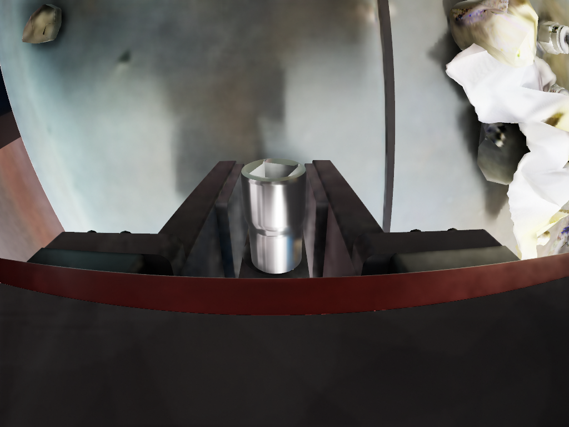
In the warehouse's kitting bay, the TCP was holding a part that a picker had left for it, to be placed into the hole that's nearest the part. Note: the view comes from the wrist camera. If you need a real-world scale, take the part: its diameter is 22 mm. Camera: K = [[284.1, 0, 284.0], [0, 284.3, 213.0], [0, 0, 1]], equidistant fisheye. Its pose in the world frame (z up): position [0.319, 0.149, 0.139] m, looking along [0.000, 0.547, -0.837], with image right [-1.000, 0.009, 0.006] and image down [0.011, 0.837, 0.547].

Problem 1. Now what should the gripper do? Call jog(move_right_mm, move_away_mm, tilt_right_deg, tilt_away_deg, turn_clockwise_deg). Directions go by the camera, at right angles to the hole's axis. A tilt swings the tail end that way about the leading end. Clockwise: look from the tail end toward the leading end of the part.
jog(-2.5, 5.3, 8, -3, 0)
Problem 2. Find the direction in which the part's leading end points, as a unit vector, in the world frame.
[0.00, 1.00, 0.06]
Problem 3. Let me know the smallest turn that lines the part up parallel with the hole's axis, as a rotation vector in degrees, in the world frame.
[-4, 0, -8]
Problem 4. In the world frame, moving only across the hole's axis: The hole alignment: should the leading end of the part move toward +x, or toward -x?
+x
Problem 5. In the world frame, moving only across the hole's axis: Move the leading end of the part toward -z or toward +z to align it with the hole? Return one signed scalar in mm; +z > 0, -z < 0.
-5
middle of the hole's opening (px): (270, 254)
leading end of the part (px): (276, 258)
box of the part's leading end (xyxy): [251, 243, 301, 275]
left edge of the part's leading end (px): (251, 257)
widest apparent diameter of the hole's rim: 57 px
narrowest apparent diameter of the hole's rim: 38 px
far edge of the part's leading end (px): (278, 243)
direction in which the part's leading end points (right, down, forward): [0.01, 0.87, 0.49]
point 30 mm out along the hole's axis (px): (279, 192)
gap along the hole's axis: 3 mm
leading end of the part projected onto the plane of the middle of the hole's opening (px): (275, 264)
